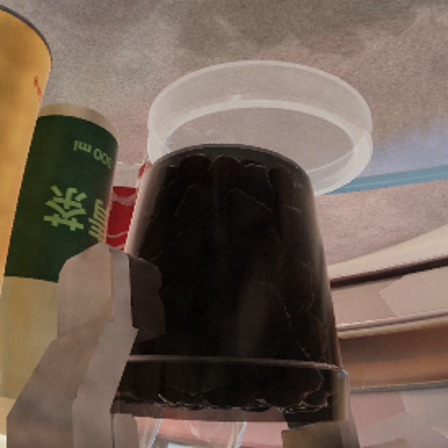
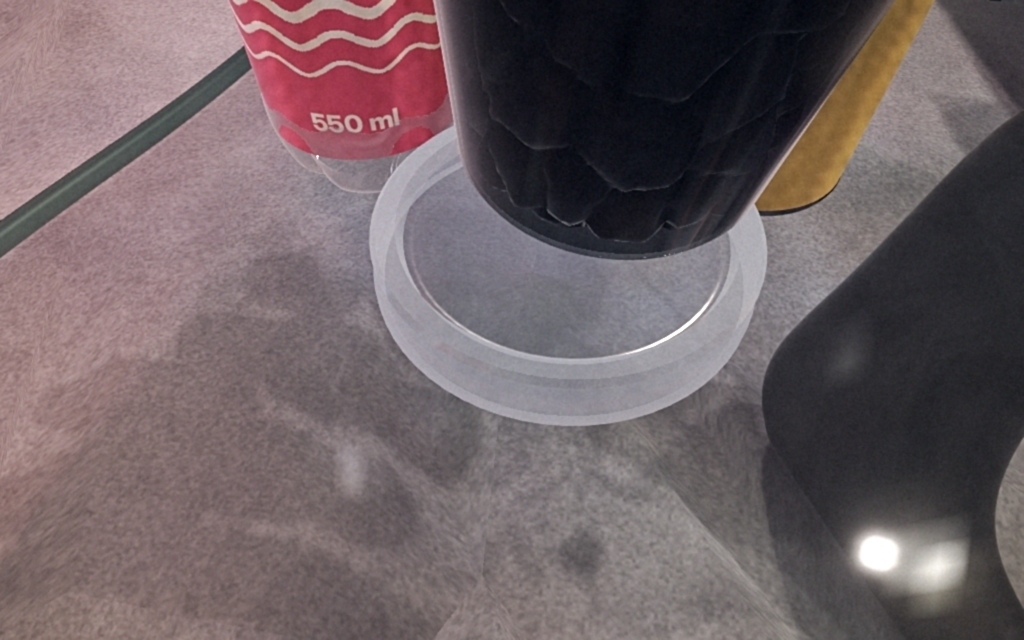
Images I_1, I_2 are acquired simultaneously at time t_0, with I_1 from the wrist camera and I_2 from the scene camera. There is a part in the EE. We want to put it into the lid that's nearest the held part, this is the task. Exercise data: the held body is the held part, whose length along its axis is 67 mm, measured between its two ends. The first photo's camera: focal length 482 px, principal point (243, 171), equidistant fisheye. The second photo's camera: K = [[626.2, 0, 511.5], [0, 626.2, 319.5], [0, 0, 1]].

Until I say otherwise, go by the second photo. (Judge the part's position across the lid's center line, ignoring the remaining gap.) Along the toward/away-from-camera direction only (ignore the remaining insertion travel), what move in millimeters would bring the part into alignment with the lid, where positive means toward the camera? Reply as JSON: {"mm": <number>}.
{"mm": 7.8}

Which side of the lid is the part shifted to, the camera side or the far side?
The far side, 7.8 mm.

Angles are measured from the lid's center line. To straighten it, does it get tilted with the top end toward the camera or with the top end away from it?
Top away

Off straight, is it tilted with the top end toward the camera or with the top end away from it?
Top toward

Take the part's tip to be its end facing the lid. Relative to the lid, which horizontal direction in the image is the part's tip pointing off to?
Left

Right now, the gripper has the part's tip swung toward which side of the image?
Left

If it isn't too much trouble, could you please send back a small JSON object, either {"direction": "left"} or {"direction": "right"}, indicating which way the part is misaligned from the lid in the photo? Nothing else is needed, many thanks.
{"direction": "right"}
